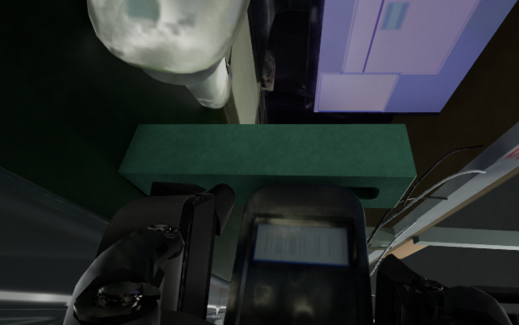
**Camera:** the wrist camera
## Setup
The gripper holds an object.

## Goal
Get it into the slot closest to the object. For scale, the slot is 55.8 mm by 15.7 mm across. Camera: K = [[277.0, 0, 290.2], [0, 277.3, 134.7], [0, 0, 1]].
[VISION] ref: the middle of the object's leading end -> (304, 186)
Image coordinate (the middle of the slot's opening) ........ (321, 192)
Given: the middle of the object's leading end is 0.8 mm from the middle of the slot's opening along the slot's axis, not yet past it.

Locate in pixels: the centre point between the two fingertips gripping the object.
(298, 267)
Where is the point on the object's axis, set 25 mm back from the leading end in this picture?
(301, 241)
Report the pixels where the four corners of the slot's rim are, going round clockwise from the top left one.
(263, 185), (381, 187), (375, 200), (268, 197)
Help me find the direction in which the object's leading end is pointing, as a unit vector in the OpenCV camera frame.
[0.07, -0.81, 0.58]
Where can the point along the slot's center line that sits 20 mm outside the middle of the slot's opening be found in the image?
(322, 234)
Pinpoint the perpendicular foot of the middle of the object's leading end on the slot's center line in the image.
(321, 194)
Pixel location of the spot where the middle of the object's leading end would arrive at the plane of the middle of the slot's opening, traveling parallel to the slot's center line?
(304, 184)
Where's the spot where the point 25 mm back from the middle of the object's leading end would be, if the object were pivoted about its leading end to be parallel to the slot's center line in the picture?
(302, 241)
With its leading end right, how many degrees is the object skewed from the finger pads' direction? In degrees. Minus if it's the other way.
-0.5
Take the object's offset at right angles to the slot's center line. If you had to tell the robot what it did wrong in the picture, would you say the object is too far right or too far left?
I'd say it's too far left.
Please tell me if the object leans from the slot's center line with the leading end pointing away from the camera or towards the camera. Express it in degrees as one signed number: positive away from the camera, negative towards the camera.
1.4
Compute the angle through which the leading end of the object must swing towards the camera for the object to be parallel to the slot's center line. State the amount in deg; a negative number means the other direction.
1.4
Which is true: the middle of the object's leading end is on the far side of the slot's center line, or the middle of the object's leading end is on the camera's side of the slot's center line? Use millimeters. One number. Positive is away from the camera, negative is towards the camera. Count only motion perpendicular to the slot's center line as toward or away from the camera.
-9
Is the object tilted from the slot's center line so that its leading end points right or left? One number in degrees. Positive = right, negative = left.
1.3
